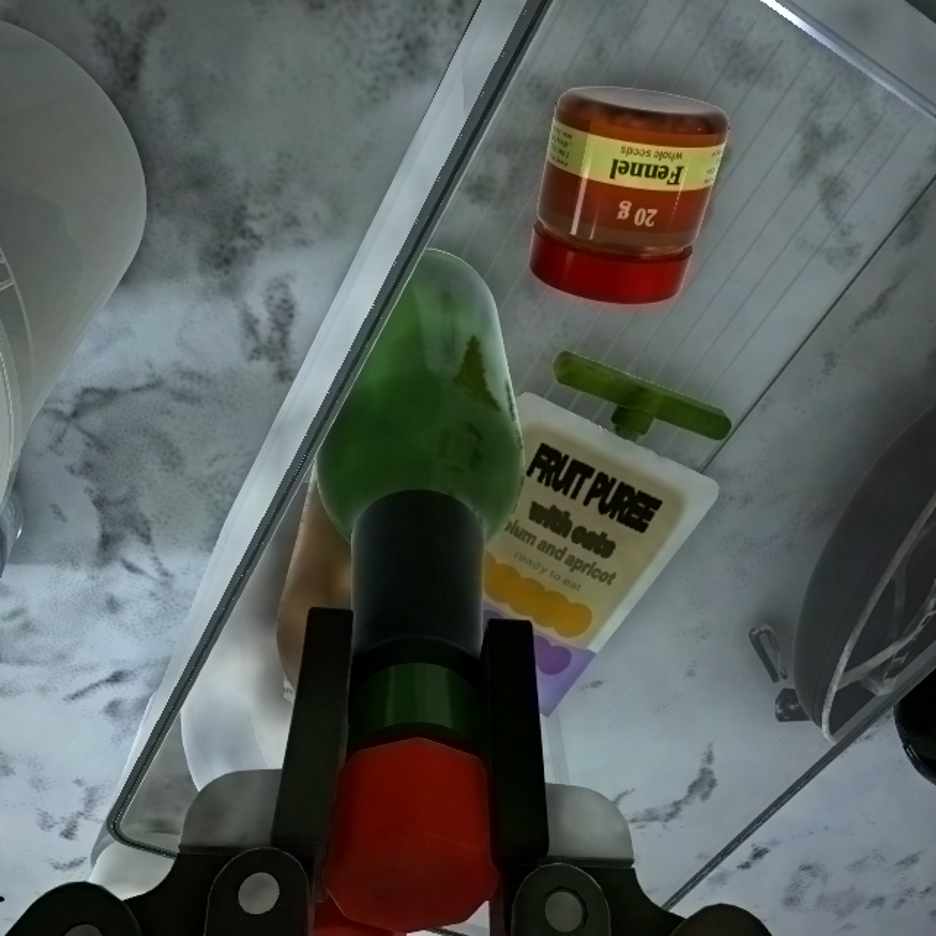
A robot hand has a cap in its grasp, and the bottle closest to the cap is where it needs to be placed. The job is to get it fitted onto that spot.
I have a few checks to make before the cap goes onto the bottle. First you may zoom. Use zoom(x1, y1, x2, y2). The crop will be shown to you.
zoom(250, 636, 550, 936)
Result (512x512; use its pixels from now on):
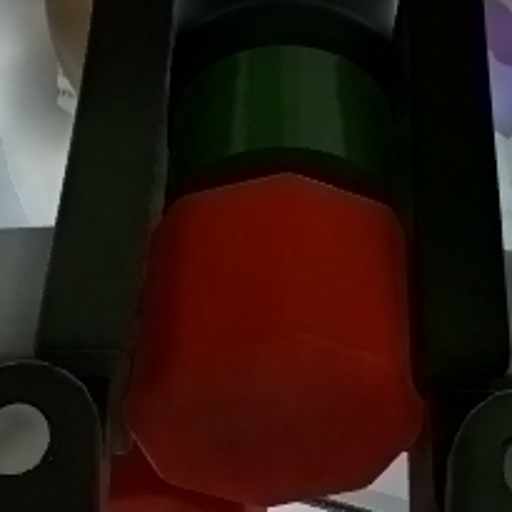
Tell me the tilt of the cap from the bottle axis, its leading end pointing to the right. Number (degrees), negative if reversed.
0
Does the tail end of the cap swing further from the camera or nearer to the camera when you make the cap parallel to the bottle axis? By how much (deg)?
1 deg nearer
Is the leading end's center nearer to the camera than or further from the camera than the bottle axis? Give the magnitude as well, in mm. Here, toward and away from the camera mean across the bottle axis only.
1.7 mm further
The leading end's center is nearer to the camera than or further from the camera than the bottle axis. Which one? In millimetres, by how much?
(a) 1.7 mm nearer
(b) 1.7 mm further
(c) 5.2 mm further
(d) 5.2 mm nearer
b
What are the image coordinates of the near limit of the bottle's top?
[284, 145]
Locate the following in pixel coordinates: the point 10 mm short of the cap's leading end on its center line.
[274, 374]
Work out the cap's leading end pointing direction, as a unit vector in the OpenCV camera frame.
[-0.03, -0.54, 0.84]
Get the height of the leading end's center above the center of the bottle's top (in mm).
2.9
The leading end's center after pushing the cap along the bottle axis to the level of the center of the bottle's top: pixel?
[277, 240]
